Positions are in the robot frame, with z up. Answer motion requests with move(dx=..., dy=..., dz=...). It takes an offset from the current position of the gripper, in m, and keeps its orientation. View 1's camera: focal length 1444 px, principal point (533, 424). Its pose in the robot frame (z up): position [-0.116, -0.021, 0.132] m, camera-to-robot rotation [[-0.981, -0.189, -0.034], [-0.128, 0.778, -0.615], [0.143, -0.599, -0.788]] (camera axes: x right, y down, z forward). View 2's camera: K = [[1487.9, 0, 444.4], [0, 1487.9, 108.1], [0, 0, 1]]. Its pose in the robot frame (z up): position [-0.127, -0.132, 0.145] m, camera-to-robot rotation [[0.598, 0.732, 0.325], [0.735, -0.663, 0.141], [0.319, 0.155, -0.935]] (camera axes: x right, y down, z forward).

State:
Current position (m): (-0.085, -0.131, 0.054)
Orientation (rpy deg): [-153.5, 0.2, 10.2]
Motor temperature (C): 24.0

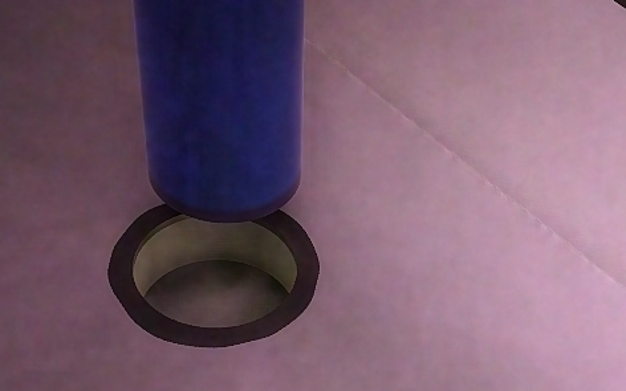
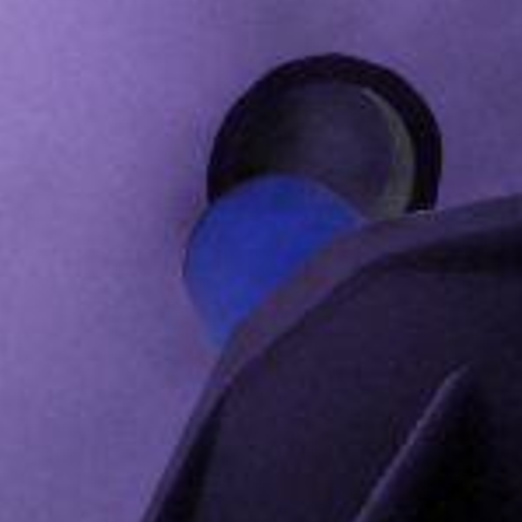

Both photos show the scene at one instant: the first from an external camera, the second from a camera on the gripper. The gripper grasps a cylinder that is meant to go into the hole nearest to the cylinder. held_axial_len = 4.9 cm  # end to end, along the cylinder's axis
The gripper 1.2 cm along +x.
move(dx=0.012, dy=0.000, dz=0.000)
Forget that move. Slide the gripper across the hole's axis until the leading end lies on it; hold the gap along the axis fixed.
move(dx=-0.001, dy=0.009, dz=0.000)
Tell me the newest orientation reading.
[-153.5, 0.2, 10.2]
